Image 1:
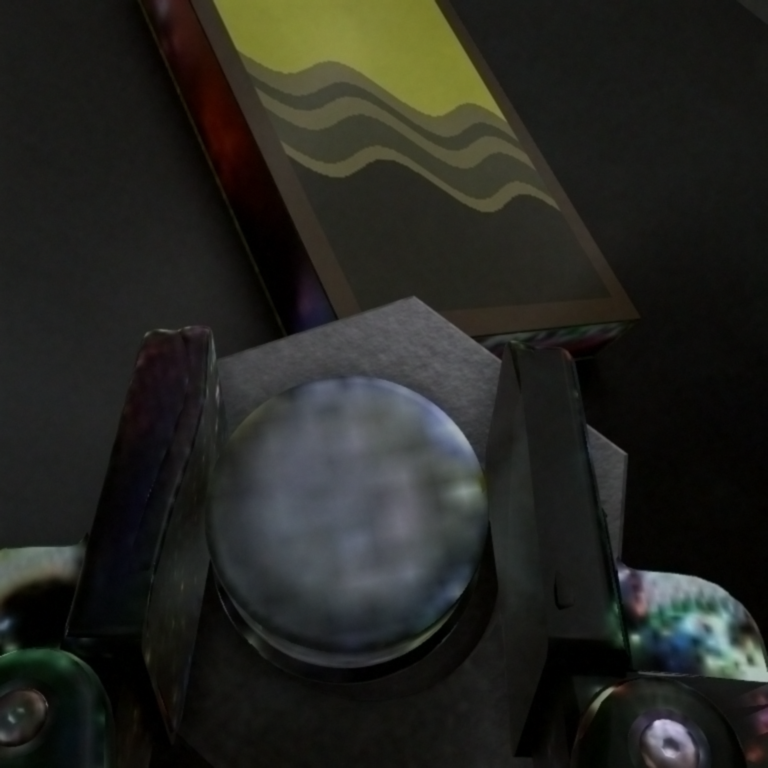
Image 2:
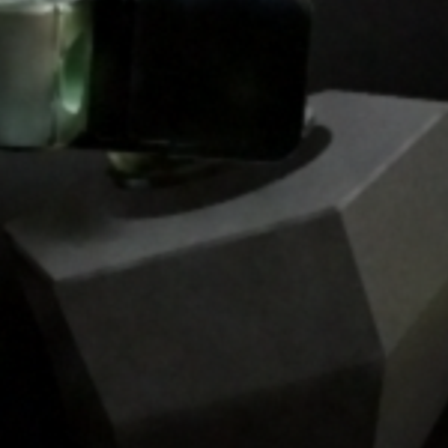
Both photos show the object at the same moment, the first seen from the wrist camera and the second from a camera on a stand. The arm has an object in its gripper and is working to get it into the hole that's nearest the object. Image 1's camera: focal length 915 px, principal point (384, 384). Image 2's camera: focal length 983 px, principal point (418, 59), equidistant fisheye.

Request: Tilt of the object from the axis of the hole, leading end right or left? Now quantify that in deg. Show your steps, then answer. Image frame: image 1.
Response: Leading end at (347, 545)
10 mm back along its center line: (346, 524)
If it were straight, that would be at (346, 526)
The difference has a component of 0.4 px left
At about 9.04 px/mm, that's 0.4 / 9.04 = 0.0 mm
Its back end leans asin(0.0 / 10) = 0° that way
Answer: 0 deg

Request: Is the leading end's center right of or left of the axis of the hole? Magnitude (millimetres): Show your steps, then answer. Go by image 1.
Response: Leading end at (347, 545), hole at (370, 548)
Gap along the axis ≈ 1.8 mm
Pushed straight in, it lands at (347, 548)
Its miss has a component of 23.5 px left
Scale that way ≈ 8.15 px/mm
Offset = 23.5 / 8.15 = 2.9 mm
Answer: left, 2.9 mm

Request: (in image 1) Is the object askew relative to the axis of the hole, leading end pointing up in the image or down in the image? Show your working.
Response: Leading end at (347, 545)
10 mm back along its center line: (346, 524)
If it were straight, that would be at (346, 526)
The difference has a component of 2.4 px up in the image
At about 8.91 px/mm, that's 2.4 / 8.91 = 0.3 mm
Its back end leans asin(0.3 / 10) = 2° that way, so its leading end points down in the image
Answer: down
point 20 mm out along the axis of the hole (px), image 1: (374, 509)
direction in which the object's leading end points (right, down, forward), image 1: [-0.03, 0.39, 0.92]
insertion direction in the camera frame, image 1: [-0.03, 0.37, 0.93]
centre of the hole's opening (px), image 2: (216, 168)
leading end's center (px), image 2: (211, 151)
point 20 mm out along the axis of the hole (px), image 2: (173, 36)
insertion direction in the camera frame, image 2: [0.26, 0.94, 0.21]
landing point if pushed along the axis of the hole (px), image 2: (215, 163)

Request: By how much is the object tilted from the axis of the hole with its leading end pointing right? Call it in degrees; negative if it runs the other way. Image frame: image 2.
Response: -2

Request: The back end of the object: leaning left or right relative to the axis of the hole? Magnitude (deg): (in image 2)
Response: right, 2 deg
